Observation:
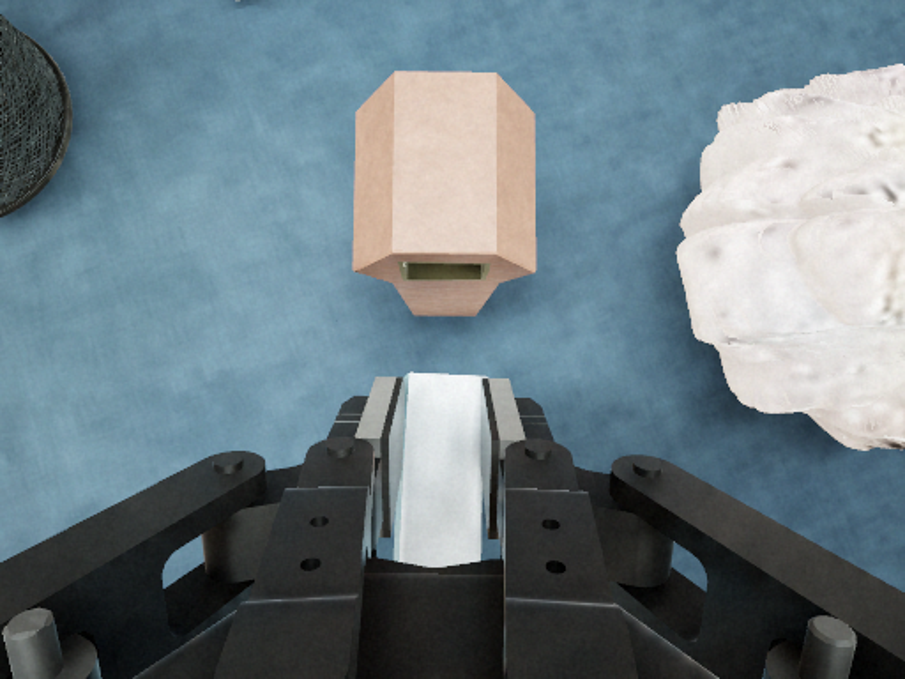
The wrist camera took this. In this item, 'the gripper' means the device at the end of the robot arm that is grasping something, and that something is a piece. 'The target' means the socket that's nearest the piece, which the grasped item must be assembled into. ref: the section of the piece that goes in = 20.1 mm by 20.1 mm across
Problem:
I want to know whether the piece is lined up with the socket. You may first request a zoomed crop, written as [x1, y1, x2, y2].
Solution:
[190, 190, 670, 670]
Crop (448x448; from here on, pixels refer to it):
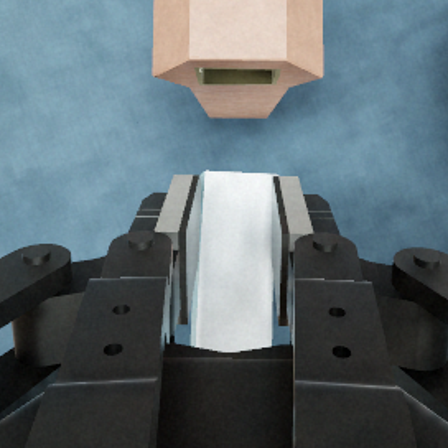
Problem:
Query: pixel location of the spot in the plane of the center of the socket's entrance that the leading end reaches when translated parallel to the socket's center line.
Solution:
(236, 77)
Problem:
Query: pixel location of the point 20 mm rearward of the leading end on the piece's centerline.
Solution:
(235, 248)
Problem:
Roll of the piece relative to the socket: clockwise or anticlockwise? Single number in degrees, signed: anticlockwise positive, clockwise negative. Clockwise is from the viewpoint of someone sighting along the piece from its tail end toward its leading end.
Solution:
-11
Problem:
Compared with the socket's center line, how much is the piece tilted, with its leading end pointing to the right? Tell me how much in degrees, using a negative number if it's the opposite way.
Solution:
0
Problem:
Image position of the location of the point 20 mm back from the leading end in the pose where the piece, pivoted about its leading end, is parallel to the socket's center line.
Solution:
(235, 249)
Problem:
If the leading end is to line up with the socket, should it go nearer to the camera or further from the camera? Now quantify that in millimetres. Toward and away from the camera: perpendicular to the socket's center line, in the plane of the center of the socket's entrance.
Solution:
0 mm
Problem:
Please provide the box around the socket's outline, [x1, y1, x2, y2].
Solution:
[198, 68, 276, 84]
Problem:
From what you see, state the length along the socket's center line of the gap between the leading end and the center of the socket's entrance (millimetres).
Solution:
28 mm
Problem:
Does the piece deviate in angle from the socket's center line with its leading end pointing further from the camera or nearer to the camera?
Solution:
further
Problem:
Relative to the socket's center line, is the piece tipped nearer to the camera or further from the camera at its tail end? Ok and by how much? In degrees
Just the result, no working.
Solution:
nearer, 12°
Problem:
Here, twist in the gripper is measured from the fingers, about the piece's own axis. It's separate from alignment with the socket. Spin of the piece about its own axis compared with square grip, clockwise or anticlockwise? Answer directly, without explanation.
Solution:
clockwise
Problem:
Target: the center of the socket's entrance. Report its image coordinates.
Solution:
(237, 77)
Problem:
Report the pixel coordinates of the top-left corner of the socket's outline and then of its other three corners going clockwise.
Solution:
(198, 68), (276, 69), (272, 84), (203, 84)
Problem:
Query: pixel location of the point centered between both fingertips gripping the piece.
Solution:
(235, 220)
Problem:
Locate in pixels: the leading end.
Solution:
(235, 176)
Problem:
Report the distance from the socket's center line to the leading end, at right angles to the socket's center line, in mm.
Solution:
0 mm
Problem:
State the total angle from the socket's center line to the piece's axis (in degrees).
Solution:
12°
